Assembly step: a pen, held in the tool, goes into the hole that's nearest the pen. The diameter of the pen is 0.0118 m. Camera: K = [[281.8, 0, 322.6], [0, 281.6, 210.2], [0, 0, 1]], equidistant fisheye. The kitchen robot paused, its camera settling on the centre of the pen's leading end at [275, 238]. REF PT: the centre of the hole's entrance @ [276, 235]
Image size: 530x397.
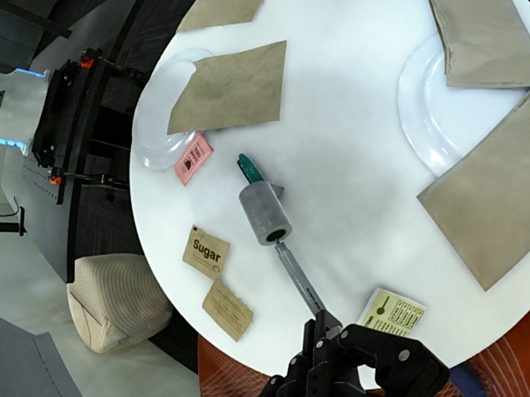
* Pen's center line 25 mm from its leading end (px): [290, 263]
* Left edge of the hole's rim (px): [267, 240]
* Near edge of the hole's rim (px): [274, 231]
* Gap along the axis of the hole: 1 mm
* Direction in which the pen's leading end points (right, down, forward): [-0.52, -0.74, 0.42]
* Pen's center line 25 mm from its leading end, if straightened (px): [289, 264]
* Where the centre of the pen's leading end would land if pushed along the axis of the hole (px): [275, 238]
